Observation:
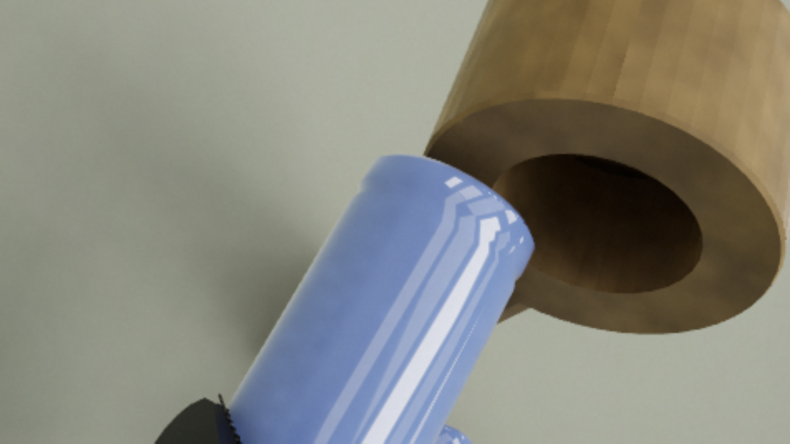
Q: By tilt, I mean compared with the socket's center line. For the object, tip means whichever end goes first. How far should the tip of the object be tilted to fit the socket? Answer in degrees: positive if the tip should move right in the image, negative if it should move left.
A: -9°
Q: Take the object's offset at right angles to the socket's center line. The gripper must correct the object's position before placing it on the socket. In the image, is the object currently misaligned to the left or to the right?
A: To the left
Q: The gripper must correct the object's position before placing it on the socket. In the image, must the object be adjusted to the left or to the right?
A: To the right
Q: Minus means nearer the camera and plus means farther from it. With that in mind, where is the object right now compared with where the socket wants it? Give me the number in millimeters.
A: -1.7 mm
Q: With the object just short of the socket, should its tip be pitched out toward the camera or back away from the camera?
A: Back away from the camera
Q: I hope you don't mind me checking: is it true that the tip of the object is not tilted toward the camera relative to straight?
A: No
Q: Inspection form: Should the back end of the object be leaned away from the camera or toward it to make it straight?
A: The back end should be leaned 15° toward the camera.
